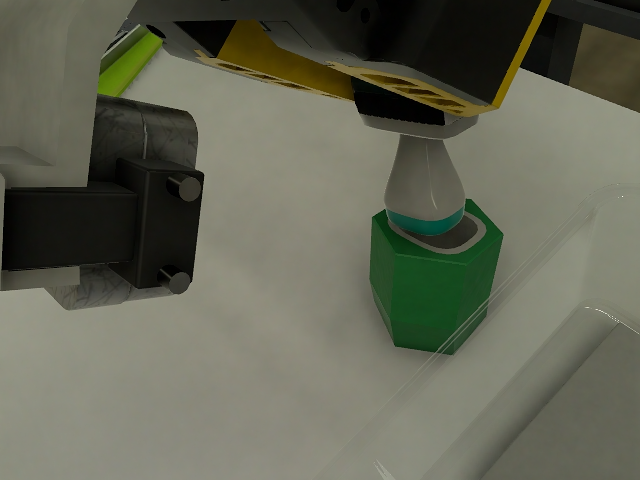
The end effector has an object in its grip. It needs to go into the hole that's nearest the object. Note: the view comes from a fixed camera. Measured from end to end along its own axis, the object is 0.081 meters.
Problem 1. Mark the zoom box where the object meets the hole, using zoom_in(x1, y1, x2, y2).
zoom_in(310, 80, 540, 310)
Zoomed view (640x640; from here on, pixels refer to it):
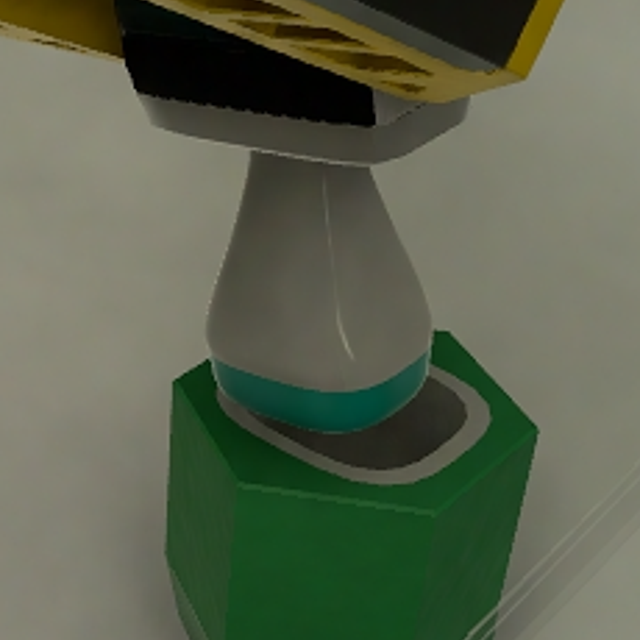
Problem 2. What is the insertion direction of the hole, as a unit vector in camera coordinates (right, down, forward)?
[0.03, 0.80, 0.60]
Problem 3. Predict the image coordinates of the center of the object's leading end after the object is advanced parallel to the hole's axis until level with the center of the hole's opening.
x=319, y=413
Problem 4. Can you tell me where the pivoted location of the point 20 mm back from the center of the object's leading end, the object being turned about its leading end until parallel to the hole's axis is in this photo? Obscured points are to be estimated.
x=336, y=269
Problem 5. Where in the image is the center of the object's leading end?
x=320, y=399
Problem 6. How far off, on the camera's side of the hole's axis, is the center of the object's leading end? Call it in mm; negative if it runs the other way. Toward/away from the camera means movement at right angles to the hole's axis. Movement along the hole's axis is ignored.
4
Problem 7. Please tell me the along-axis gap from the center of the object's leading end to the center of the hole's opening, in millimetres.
2
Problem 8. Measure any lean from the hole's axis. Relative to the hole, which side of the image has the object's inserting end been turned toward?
Right
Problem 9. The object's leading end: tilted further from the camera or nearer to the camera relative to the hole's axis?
Nearer
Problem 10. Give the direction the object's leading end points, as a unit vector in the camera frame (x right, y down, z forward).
[0.15, 0.85, 0.50]
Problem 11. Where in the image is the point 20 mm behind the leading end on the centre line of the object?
x=312, y=262
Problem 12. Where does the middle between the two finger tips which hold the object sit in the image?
x=304, y=34
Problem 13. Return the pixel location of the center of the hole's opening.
x=351, y=401
